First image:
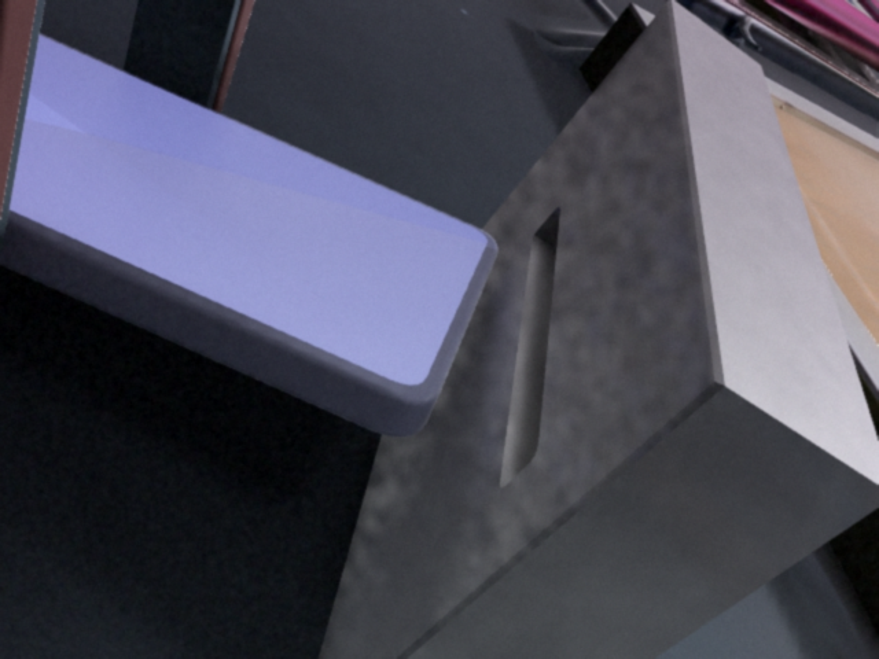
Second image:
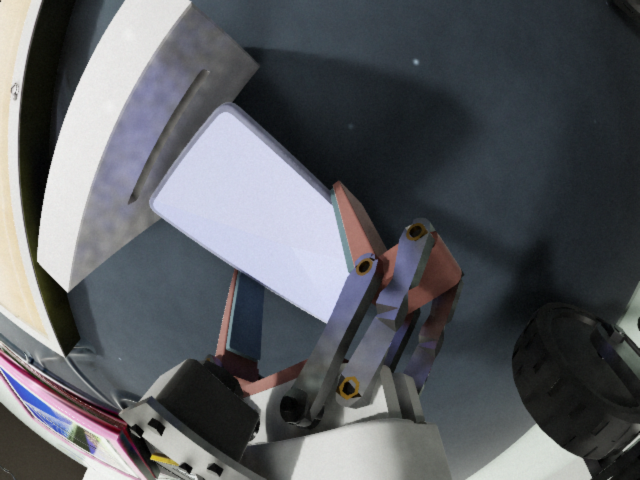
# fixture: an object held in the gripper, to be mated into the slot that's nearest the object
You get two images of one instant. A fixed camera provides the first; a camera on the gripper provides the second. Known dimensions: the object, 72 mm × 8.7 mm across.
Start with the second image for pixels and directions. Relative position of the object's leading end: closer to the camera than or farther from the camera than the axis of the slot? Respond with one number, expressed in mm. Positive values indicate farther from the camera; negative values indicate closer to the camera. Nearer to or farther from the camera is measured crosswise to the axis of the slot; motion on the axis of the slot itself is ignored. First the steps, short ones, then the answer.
The second image: leading end at x=180, y=154, slot at x=162, y=140
The first image: leading end at x=466, y=327, slot at x=534, y=324
Let g be the gap along the axis, d the offset away from the second image's camera, and s the offset downward in the second image
s ≈ 0.0 mm
In the second image it looks 11.5 mm out along the axis: 0.92 g + 0.4 d = 11.5
In the first image it looks 6.8 mm across the axis (down is positive): 0.59 d - 0.81 s = 6.8
Solving: g = 7.5 mm, d = 11.5 mm
=> 11.5
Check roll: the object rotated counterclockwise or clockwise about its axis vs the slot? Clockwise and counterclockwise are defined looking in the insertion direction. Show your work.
Across its leading end, its midline runs from x=149, y=199 to x=223, y=101
Matched to the slot, that would run from x=146, y=203 to x=225, y=99
So it's rolled about 7° counterclockwise
=> counterclockwise
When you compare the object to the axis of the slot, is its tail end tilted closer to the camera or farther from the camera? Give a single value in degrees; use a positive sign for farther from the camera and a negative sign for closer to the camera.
15
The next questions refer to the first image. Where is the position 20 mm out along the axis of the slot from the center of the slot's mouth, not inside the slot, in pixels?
x=437, y=263
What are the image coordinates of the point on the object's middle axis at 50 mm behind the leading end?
x=212, y=213
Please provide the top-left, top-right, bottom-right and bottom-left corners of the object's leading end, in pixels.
x=503, y=240, x=436, y=402, x=416, y=446, x=488, y=274
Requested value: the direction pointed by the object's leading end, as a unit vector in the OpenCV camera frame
[0.91, 0.41, -0.01]
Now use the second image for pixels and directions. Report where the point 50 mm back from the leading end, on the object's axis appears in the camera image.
x=255, y=214
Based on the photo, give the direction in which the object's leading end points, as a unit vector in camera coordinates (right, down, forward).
[-0.66, -0.55, -0.51]
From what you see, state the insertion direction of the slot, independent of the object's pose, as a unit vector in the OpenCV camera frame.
[-0.77, -0.58, -0.26]
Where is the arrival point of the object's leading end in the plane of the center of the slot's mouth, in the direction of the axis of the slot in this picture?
x=169, y=146
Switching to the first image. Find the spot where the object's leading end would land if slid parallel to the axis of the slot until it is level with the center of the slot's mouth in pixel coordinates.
x=501, y=348
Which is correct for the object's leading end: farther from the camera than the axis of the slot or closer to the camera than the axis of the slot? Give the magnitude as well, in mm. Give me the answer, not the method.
farther, 9.4 mm
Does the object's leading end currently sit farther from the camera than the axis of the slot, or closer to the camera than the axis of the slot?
farther
